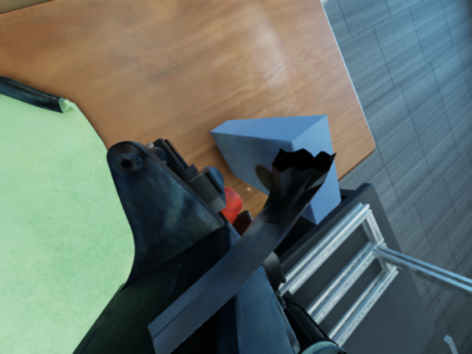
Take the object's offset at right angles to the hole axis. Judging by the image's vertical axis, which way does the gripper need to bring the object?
Down
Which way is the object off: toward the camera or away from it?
Toward the camera, 6.6 mm.
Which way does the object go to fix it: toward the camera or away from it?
Away from the camera, 6.6 mm.
